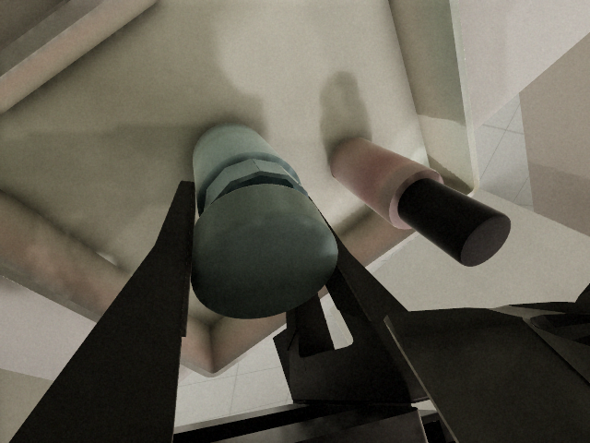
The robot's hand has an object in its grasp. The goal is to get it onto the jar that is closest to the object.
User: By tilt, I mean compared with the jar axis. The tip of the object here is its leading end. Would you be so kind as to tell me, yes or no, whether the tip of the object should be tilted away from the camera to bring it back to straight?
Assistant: Yes

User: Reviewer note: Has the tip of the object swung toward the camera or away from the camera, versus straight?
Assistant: The tip has swung 7° toward the camera.

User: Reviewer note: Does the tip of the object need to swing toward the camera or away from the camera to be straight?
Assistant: The tip needs to swing 7° away from the camera.

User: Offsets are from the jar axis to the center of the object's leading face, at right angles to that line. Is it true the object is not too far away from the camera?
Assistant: No

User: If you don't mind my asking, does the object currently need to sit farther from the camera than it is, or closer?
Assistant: closer

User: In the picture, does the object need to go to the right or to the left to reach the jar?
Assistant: It needs to go to the right.

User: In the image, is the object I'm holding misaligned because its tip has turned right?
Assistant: Yes

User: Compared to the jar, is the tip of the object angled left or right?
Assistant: Right.
